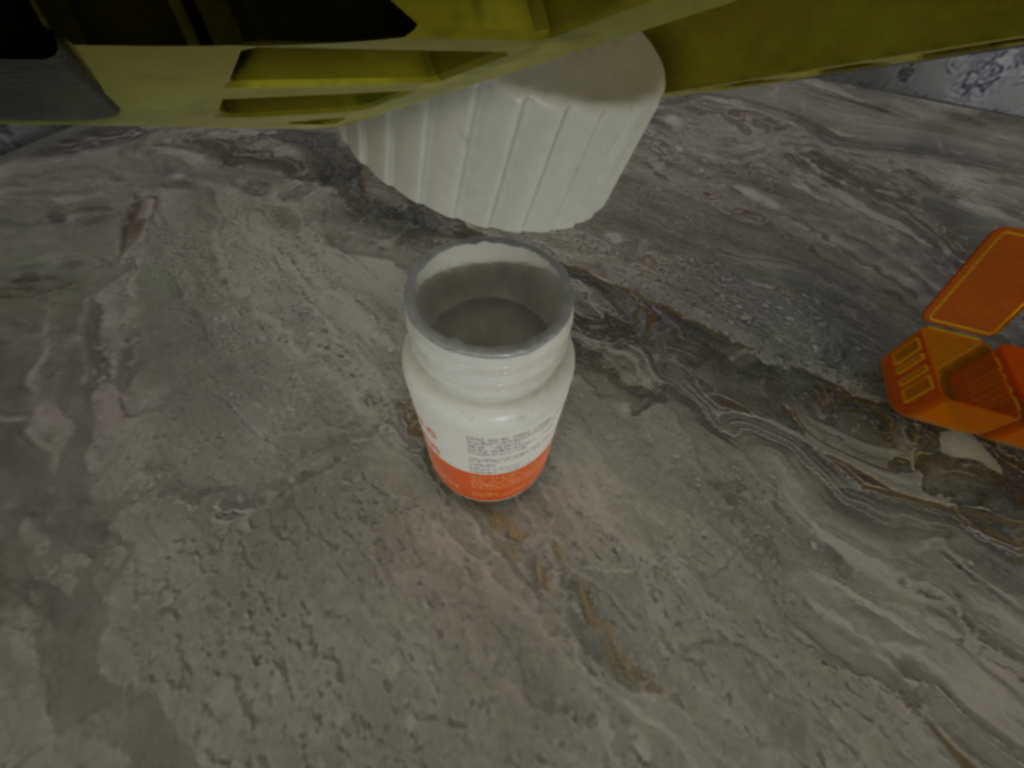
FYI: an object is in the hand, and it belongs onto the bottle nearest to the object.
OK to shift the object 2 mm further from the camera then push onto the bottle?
No. That move goes the wrong way. Tilt the object's upper end 13.4 degrees to the left and 4.6 degrees further from the camera, pivoting on its bottom. Shift the object 2 mm nearer to the camera. Then guide it straight on.
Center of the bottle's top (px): (490, 288)
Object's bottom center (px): (484, 133)
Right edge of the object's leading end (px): (609, 168)
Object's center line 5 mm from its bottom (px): (492, 96)
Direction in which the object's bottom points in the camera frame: [-0.28, 0.47, 0.83]
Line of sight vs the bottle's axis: 47.4 degrees
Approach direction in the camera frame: [-0.05, 0.55, 0.83]
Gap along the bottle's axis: 29 mm
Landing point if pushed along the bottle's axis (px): (485, 282)
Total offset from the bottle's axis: 2 mm
